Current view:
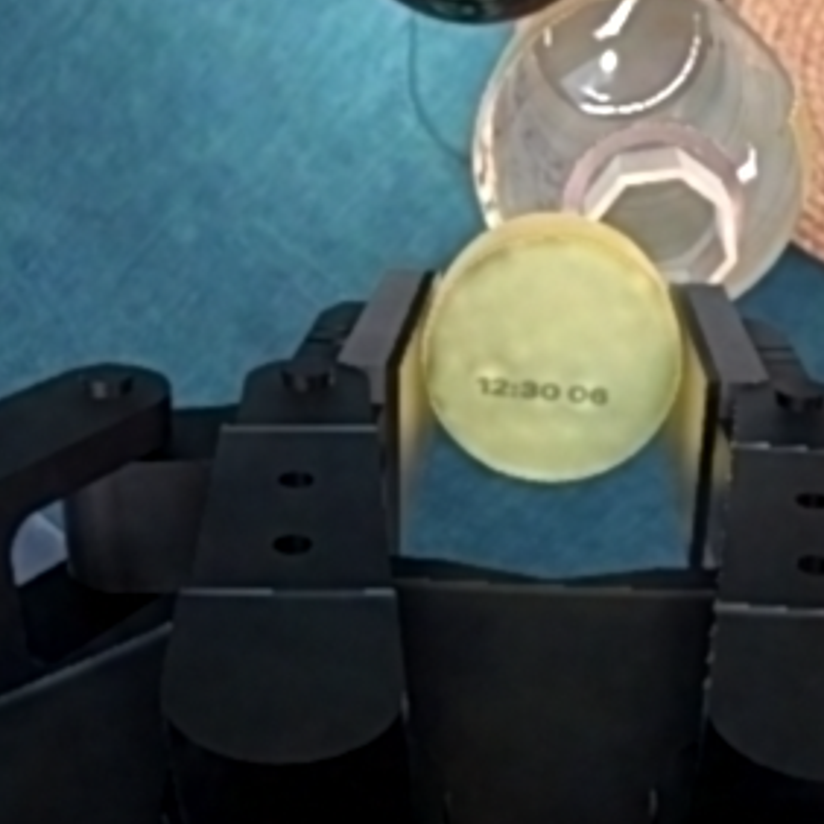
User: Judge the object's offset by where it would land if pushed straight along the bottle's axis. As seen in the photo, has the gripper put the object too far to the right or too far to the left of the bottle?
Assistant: It has put it too far to the left.
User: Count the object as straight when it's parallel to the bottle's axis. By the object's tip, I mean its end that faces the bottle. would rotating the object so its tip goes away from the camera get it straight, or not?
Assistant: no
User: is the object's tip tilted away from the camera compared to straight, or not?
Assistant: yes
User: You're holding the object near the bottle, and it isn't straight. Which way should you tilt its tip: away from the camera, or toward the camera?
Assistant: toward
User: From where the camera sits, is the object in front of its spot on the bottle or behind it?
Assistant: in front
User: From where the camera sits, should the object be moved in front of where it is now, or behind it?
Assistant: behind
